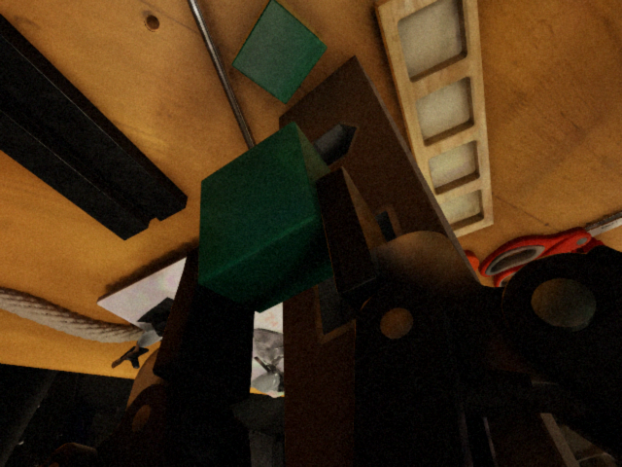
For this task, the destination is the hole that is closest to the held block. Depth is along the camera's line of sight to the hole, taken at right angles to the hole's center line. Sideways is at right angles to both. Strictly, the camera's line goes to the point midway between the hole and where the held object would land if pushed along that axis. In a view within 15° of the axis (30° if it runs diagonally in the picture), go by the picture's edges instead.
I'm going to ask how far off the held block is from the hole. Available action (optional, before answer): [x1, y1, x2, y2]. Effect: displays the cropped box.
[160, 60, 490, 390]
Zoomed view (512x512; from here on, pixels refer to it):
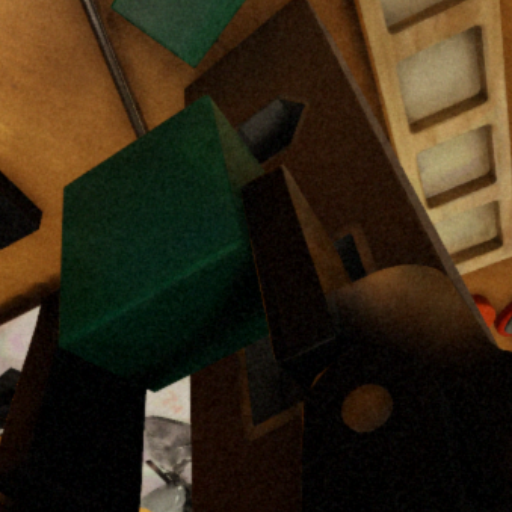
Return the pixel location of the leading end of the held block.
[215, 280]
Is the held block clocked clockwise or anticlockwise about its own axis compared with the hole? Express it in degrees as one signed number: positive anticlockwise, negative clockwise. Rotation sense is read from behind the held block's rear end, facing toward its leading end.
0
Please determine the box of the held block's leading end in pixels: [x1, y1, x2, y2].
[141, 177, 315, 393]
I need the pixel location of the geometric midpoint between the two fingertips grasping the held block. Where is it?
[189, 259]
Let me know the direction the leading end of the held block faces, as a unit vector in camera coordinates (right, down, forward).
[0.49, 0.45, 0.75]
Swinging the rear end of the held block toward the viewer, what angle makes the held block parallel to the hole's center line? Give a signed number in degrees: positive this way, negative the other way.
-13
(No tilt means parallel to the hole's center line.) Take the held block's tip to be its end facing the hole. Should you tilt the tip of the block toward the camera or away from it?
toward
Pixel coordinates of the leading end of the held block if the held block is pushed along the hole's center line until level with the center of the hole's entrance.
[291, 341]
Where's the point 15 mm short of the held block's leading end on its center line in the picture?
[168, 240]
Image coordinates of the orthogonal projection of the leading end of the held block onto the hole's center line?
[230, 260]
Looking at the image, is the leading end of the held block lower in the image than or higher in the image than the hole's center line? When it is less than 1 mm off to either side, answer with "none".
Lower
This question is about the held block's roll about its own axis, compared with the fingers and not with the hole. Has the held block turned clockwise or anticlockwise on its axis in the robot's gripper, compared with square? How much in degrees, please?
1° clockwise
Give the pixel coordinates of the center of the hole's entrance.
[304, 324]
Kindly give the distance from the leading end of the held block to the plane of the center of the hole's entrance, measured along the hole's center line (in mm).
25.7
